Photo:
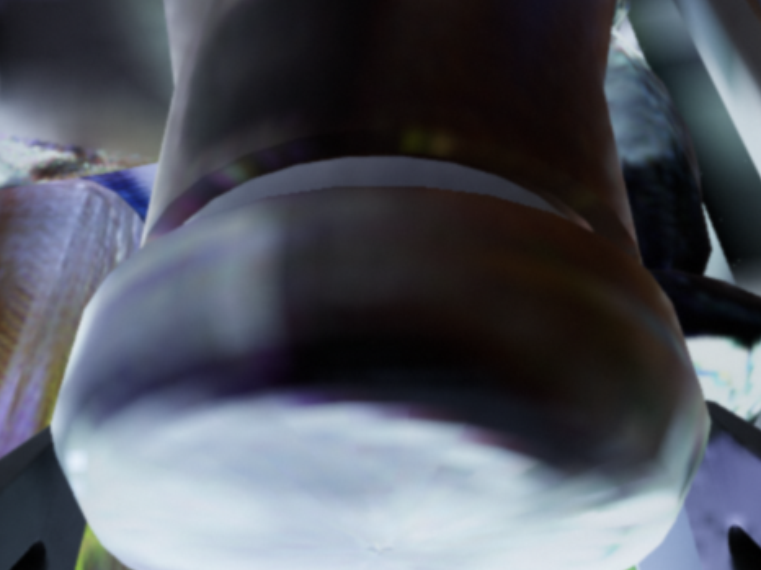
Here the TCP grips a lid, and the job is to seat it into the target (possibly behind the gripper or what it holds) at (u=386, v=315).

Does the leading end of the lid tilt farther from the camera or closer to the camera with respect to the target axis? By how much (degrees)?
1 degree closer

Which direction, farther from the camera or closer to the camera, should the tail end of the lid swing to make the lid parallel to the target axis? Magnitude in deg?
1 degree closer

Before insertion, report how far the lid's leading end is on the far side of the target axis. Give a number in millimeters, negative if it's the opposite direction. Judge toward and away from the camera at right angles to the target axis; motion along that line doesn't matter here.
-6.6

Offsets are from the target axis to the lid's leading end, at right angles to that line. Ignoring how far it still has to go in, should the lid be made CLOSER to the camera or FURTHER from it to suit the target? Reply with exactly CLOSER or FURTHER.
FURTHER

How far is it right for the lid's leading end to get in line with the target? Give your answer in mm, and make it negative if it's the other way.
1.7

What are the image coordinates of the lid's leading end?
[376, 311]

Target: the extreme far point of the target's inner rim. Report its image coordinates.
[385, 427]

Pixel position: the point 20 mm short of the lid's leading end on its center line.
[378, 438]

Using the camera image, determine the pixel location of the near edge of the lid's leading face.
[376, 155]

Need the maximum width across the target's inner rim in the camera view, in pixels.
454

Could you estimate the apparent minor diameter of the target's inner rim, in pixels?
275

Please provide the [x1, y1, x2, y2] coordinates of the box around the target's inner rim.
[163, 151, 616, 426]

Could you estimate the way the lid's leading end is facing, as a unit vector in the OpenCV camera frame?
[0.00, -0.68, 0.73]

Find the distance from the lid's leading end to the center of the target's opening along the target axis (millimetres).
4.0

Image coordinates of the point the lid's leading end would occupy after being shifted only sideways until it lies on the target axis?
[386, 336]

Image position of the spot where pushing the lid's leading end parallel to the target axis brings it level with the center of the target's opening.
[376, 290]
